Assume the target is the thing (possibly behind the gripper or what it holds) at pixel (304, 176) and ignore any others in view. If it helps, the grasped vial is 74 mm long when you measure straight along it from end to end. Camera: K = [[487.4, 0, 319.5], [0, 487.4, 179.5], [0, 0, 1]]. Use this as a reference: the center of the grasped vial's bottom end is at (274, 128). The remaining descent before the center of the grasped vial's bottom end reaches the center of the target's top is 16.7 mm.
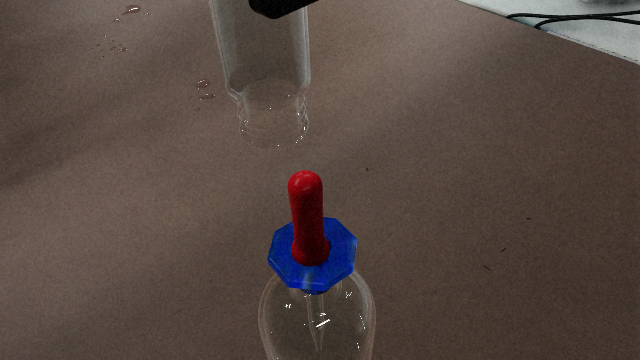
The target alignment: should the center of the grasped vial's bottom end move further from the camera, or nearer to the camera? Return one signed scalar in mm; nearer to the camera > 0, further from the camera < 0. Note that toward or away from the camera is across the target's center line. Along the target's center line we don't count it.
7.0

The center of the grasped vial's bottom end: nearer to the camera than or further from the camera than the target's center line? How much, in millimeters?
Further, 7.0 mm

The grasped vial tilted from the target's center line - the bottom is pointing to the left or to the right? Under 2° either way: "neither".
neither
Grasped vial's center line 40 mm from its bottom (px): (260, 15)
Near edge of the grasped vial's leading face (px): (276, 151)
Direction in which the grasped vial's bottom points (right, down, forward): [0.04, 0.72, 0.70]
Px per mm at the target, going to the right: 2.8
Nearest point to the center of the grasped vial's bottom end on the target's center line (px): (301, 139)
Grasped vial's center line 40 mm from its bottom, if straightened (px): (259, 16)
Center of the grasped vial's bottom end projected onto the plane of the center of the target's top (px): (279, 165)
